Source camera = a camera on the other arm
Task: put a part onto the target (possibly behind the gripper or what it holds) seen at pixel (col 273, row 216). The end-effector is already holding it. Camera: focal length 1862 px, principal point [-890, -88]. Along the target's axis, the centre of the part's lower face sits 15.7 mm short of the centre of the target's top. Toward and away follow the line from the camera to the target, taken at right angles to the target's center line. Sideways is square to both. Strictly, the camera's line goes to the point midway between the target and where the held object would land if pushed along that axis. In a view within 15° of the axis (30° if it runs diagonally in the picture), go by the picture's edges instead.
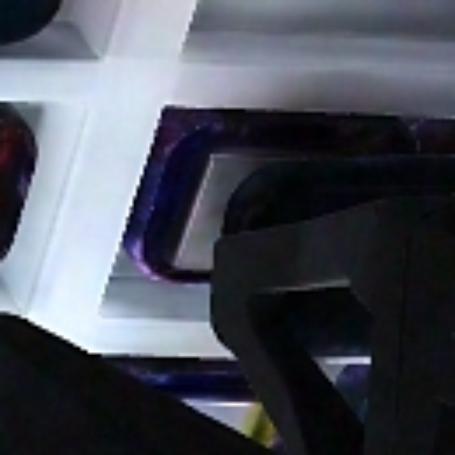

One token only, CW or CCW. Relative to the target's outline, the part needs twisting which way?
CW

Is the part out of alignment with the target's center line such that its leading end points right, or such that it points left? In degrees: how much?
8° left

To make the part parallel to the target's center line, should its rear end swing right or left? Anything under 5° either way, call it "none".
Left

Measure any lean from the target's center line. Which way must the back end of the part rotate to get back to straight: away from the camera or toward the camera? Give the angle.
Away from the camera, 6°

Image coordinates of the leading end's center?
[349, 257]

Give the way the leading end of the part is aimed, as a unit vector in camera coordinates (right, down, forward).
[0.00, -0.28, 0.96]

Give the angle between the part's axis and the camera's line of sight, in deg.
42

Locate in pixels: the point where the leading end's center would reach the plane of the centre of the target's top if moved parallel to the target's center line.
[300, 204]

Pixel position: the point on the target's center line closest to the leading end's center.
[320, 270]
